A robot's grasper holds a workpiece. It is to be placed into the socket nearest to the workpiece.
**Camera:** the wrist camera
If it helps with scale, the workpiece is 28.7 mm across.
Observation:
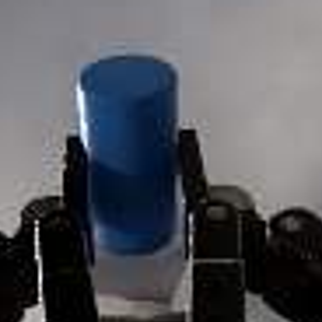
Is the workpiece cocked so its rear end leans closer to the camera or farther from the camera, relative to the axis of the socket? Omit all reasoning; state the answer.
closer
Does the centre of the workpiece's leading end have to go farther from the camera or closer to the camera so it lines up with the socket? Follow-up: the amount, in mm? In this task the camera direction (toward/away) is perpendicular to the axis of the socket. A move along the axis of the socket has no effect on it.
Unclear from this view: somewhere between 5 mm closer and 7 mm farther. A closer look or another angle would help.
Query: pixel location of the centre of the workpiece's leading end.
[135, 229]
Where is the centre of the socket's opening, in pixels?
[136, 237]
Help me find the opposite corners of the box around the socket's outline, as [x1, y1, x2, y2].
[93, 218, 178, 259]
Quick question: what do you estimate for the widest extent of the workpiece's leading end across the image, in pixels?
86 px
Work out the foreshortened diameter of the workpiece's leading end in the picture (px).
56 px
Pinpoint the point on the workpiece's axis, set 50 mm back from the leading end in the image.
[128, 97]
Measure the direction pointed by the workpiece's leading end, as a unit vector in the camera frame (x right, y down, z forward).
[0.02, 0.76, 0.65]
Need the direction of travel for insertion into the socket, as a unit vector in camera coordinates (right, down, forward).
[0.05, 0.88, 0.47]
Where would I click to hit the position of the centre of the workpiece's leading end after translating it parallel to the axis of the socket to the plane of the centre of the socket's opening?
[136, 243]
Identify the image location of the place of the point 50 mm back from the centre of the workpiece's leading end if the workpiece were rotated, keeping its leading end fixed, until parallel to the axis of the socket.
[126, 83]
